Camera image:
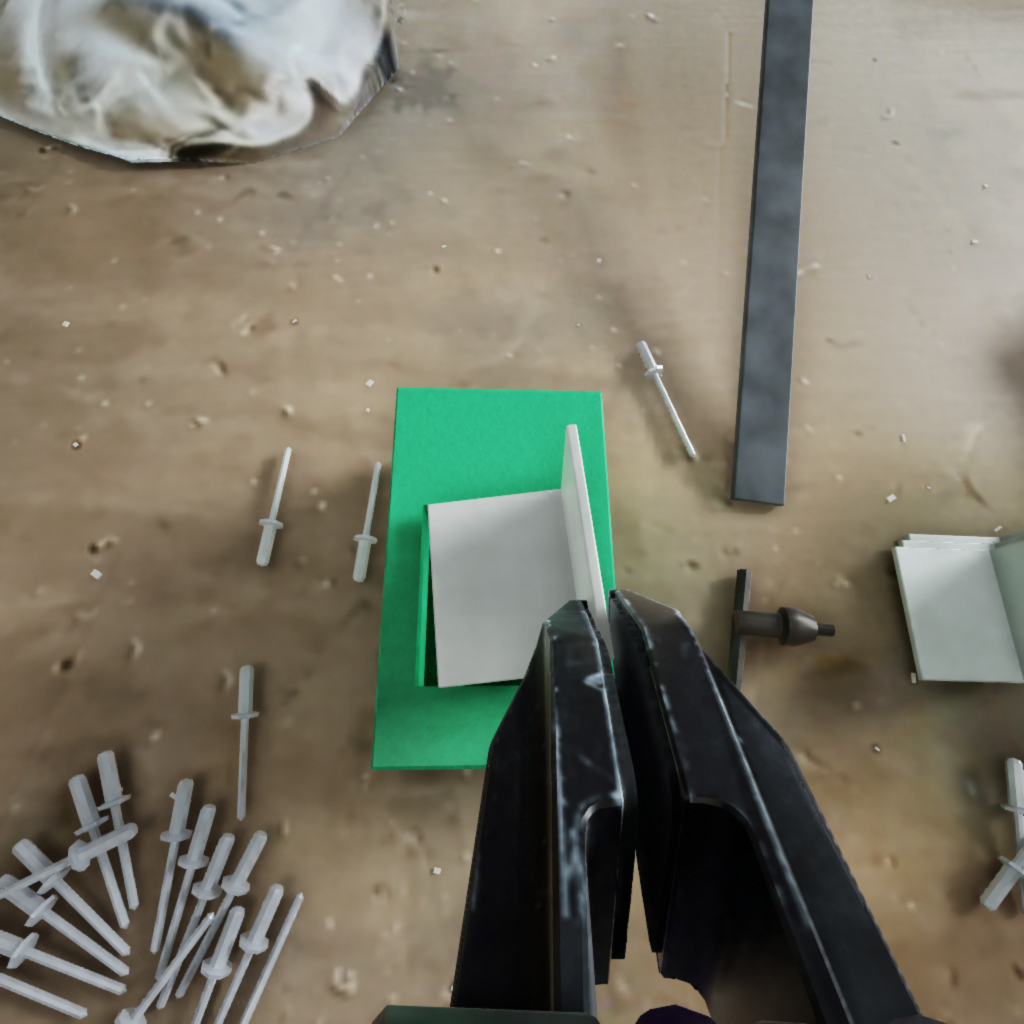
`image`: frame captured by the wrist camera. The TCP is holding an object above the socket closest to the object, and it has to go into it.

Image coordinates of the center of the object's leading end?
[507, 584]
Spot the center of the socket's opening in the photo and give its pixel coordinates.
[493, 590]
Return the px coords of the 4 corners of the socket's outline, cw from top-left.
[423, 504], [562, 506], [570, 685], [414, 686]
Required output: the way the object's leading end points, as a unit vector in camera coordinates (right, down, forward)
[0.05, 0.32, 0.94]
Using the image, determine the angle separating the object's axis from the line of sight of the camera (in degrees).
12 degrees
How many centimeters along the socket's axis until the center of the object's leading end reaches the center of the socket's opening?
Can't tell exactly from nearly end-on: about 0.00 to 1.10 cm. A side view would settle it.
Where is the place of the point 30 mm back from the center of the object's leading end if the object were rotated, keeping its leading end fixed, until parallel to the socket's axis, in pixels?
[514, 550]
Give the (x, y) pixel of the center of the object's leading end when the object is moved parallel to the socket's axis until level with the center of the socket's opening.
[506, 587]
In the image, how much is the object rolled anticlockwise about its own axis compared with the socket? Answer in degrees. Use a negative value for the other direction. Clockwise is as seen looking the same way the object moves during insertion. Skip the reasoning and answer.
6
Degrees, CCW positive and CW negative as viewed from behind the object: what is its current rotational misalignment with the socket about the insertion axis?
6°
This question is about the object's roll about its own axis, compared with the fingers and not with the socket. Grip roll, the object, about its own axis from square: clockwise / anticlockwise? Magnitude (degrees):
anticlockwise, 7 degrees
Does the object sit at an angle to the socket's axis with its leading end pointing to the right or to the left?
right
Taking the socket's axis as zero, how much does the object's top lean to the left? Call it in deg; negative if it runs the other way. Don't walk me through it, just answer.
6
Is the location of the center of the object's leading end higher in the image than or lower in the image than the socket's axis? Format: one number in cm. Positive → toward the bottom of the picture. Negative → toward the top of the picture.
-0.07
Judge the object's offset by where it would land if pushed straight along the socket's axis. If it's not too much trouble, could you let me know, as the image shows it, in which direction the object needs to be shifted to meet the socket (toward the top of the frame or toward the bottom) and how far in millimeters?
Toward the bottom of the frame, 0.7 mm
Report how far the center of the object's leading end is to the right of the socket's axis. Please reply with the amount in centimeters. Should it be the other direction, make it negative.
0.32
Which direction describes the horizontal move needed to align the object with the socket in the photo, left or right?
Left
